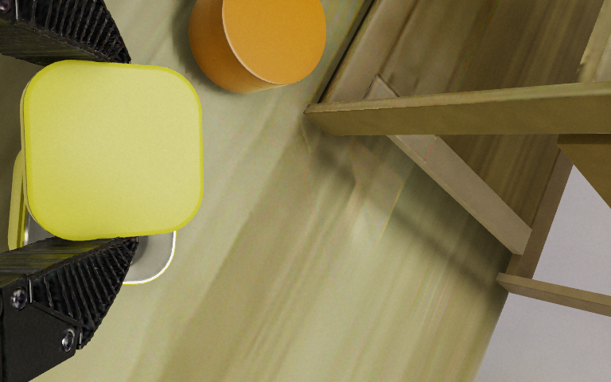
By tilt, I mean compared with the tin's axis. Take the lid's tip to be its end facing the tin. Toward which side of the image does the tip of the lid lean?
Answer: Right

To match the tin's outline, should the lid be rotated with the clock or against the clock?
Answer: with

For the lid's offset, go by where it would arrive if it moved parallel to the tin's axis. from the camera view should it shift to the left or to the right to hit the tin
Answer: to the right

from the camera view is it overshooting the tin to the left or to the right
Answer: to the left

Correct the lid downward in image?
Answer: Yes

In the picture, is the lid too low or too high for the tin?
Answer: It's too high in the picture.
